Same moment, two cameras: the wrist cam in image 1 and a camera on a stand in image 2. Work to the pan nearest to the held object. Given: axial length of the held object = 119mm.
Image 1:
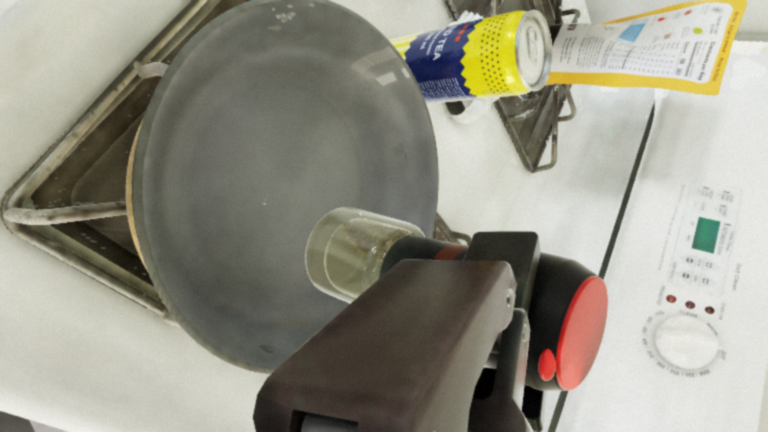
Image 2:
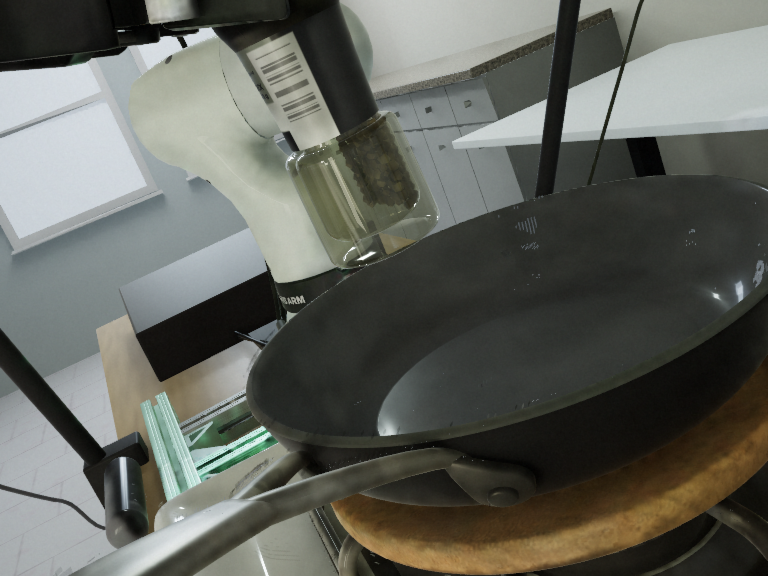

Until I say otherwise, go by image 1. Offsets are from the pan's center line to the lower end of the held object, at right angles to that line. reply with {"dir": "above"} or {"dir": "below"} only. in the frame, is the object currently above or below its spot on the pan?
{"dir": "below"}
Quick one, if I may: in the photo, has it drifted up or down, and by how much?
Down, 29.1 mm
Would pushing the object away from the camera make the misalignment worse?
No
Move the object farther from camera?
Yes
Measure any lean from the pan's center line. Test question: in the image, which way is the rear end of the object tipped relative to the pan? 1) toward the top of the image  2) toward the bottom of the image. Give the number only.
2
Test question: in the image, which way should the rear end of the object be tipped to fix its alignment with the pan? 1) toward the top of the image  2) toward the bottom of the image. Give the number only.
1
